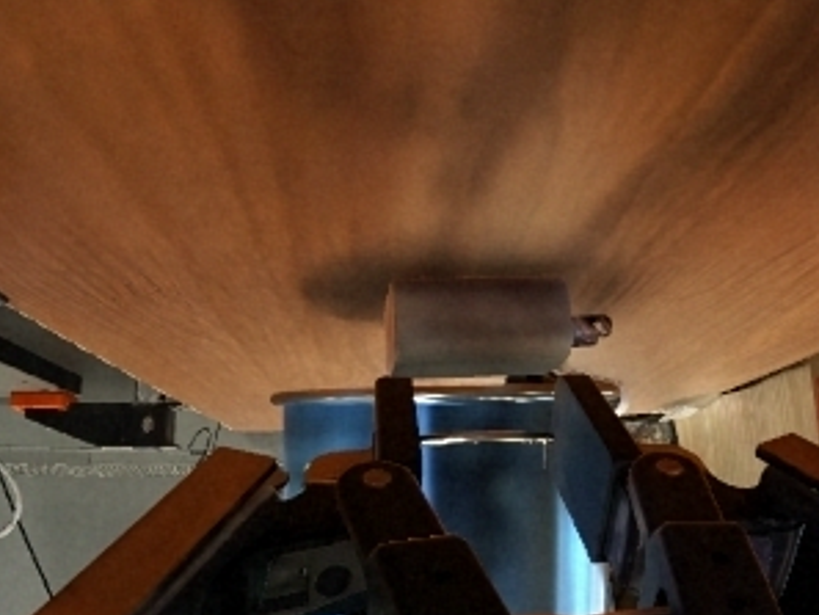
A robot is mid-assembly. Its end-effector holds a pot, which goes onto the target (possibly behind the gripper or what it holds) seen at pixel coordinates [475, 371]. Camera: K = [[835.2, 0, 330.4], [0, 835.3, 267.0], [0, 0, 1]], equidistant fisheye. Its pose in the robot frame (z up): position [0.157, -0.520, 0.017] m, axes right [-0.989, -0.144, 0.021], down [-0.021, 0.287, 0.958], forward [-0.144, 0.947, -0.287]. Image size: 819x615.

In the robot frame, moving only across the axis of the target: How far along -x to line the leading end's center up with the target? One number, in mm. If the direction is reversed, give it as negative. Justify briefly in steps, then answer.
Move right ≈ 8.7 mm, along [-0.95, -0.30, 0.00]
Move farther from the camera ≈ -1.7 mm, along [-0.30, 0.95, 0.00]
x: 8.7 × -0.95 + -1.7 × -0.3 = -7.8 mm
So: 7.8

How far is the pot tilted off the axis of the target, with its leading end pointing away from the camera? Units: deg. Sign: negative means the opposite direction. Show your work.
If it were straight, the pot would be seen about 82° from end-on
It's seen about 88° from end-on
Its back end leans 88 - 82 = 6° farther from the camera, so its leading end points closer to the camera
So: -6

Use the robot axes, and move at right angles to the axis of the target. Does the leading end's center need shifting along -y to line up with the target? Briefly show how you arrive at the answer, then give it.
Move right ≈ 8.7 mm, along [-0.95, -0.30, 0.00]
Move farther from the camera ≈ -1.7 mm, along [-0.30, 0.95, 0.00]
y: 8.7 × -0.3 + -1.7 × 0.95 = -4.2 mm
So: yes

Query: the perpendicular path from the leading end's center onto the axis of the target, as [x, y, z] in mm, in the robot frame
[-7.8, -4.2, 0.0]

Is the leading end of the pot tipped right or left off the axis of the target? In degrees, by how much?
2 degrees right

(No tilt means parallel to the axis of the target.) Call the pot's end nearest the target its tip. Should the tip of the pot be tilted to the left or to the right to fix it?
The tip should be tilted to the left.

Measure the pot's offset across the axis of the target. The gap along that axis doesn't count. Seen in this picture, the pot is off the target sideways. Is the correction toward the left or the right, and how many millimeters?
Toward the right, 8.7 mm

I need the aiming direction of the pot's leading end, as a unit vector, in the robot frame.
[0.00, -0.11, -0.99]

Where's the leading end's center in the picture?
(445, 392)

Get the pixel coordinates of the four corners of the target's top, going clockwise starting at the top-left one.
(393, 364), (572, 358), (544, 376), (386, 382)

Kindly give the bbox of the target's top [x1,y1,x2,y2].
[386, 358, 572, 382]

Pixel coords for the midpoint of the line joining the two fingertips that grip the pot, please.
(479, 416)

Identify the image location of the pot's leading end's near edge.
(439, 384)

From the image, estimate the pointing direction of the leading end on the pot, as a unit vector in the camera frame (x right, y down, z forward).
[0.00, -0.98, 0.19]

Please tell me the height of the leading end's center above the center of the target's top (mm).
5.3

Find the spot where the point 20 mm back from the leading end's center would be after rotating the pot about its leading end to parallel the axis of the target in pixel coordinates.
(448, 464)

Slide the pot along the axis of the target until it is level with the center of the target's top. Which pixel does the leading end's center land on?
(444, 374)
